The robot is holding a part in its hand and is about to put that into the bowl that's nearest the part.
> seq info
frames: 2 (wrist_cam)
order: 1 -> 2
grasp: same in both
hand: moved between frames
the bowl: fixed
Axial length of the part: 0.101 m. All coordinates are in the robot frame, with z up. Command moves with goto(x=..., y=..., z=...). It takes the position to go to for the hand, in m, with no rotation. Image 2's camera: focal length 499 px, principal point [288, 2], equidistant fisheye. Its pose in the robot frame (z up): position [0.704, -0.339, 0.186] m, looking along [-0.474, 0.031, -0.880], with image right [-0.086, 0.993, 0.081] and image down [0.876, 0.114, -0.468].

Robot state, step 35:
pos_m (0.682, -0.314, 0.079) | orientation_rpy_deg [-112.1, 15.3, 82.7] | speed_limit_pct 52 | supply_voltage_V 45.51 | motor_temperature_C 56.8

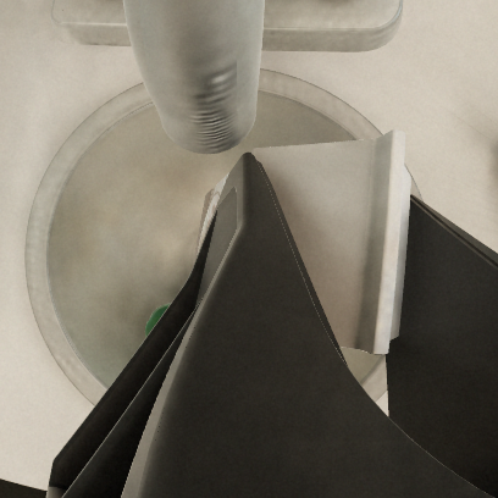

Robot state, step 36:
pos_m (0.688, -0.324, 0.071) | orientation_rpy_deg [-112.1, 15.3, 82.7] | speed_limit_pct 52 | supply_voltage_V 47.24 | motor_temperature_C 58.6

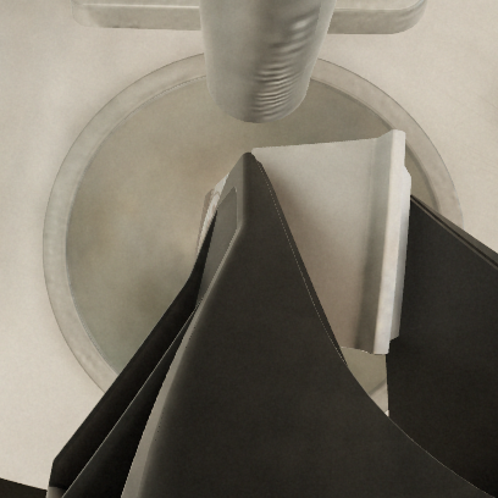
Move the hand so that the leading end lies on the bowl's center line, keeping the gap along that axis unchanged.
goto(x=0.687, y=-0.322, z=0.071)
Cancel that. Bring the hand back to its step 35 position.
goto(x=0.682, y=-0.314, z=0.079)
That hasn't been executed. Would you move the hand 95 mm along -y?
goto(x=0.688, y=-0.419, z=0.071)
